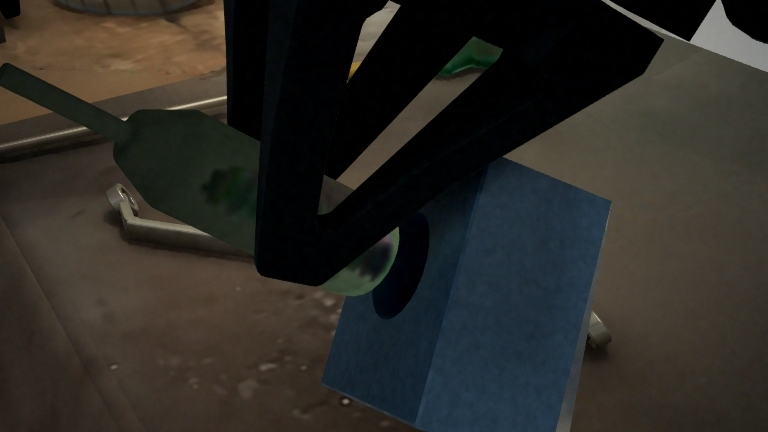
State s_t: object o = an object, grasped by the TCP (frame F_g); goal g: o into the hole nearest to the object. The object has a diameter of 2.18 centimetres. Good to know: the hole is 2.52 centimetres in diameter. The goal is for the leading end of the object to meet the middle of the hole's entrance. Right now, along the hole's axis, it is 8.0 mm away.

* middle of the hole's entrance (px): (399,264)
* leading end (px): (367,253)
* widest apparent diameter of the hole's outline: 114 px
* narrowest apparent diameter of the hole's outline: 47 px
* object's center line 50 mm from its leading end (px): (172,157)
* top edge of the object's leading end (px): (386,210)
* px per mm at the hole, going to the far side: 1.9
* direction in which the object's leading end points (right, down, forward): [0.71, 0.38, 0.59]
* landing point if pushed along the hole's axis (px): (399,263)
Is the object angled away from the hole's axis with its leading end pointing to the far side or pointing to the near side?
far side
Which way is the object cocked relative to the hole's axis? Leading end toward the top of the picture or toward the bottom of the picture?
down
